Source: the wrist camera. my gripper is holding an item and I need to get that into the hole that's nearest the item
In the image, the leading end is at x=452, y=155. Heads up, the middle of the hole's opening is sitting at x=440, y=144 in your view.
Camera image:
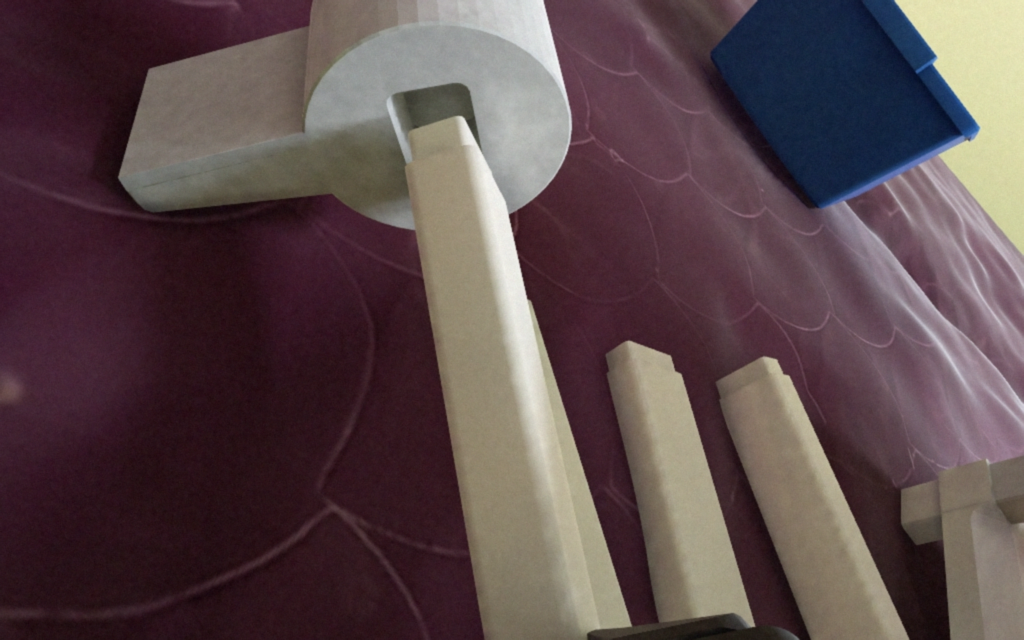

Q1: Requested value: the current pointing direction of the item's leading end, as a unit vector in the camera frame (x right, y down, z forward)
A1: [-0.20, -0.92, 0.33]
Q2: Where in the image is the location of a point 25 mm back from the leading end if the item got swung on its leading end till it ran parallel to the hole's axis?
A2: x=458, y=219
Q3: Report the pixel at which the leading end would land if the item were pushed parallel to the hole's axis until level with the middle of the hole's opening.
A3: x=451, y=143
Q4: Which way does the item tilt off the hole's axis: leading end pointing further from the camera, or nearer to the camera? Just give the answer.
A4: nearer
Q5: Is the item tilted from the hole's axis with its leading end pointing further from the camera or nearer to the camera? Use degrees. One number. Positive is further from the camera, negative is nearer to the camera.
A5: -13
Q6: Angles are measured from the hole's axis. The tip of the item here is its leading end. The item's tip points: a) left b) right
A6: a
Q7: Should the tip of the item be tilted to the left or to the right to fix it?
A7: The tip should be tilted to the right.
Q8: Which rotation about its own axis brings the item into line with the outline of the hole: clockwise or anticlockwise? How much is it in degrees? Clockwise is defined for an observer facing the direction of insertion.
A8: 9° clockwise
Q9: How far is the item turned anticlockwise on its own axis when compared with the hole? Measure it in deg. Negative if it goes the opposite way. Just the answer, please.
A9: 9
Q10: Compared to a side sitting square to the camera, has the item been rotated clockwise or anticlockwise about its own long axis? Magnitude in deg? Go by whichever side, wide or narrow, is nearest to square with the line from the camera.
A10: 11° anticlockwise
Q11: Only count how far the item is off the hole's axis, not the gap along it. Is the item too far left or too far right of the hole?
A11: right
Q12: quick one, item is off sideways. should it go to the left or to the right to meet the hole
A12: to the left
